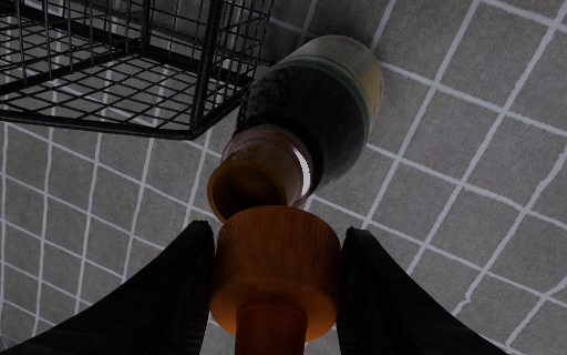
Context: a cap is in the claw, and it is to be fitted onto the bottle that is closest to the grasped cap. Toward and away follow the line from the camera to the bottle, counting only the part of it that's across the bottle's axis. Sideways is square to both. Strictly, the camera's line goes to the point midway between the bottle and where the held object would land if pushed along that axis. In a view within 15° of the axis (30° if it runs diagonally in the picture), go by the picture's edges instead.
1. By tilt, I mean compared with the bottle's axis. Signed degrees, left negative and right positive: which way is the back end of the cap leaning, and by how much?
+18.3°

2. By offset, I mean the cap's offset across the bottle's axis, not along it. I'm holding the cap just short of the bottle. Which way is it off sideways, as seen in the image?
Right.

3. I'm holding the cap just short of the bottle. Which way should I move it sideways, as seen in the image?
Left.

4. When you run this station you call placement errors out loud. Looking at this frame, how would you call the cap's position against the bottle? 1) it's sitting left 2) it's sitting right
2

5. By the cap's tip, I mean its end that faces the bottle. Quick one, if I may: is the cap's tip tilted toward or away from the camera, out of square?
Toward

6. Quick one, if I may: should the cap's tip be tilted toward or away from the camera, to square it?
Away
